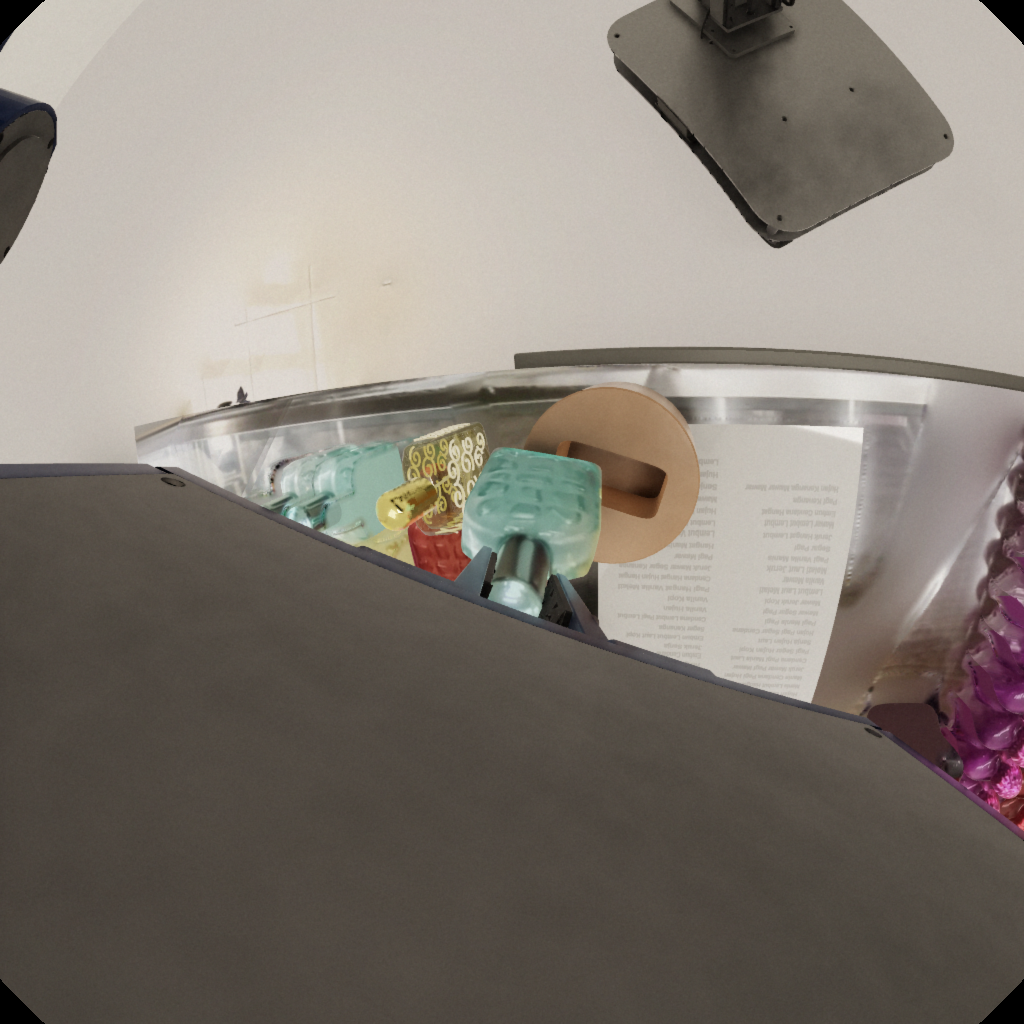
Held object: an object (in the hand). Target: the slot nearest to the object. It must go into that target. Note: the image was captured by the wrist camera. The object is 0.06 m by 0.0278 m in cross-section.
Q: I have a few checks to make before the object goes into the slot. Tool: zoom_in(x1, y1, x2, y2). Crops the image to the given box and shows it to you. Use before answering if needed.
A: zoom_in(390, 370, 740, 720)
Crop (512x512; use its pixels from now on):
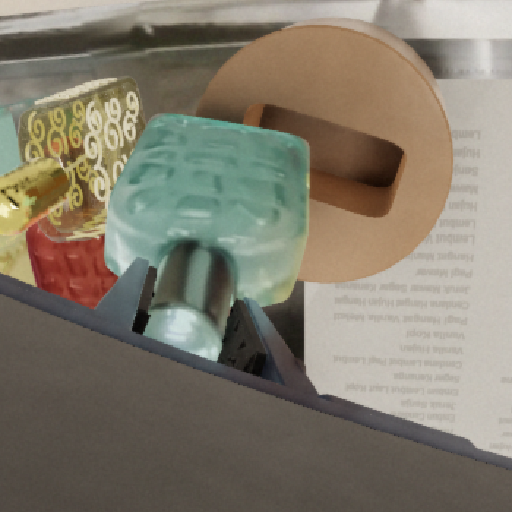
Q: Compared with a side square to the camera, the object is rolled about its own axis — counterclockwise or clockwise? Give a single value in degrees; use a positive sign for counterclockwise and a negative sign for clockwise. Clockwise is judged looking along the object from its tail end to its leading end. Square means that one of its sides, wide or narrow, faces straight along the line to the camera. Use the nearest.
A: 5
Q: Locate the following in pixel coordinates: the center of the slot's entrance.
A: (318, 160)
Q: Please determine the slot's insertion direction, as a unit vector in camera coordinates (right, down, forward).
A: [0.33, -0.32, 0.89]
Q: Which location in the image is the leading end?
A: (226, 154)
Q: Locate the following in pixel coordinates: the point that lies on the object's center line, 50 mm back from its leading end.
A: (208, 223)
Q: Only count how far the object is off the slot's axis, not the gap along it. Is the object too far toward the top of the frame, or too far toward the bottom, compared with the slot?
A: Too far toward the top
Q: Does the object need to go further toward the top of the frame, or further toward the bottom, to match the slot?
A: Further toward the bottom
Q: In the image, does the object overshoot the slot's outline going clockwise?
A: No.
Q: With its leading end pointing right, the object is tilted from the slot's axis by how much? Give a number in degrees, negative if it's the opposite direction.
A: -9
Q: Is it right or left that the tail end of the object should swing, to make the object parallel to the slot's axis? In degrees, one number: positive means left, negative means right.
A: 9
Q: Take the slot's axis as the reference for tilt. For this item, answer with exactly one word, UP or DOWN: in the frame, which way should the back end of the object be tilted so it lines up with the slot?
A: UP
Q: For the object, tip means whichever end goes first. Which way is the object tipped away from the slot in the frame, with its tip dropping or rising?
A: rising
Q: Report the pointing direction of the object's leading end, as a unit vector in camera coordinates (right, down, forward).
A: [0.17, -0.49, 0.86]
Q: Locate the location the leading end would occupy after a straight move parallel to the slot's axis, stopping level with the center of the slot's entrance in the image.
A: (232, 148)
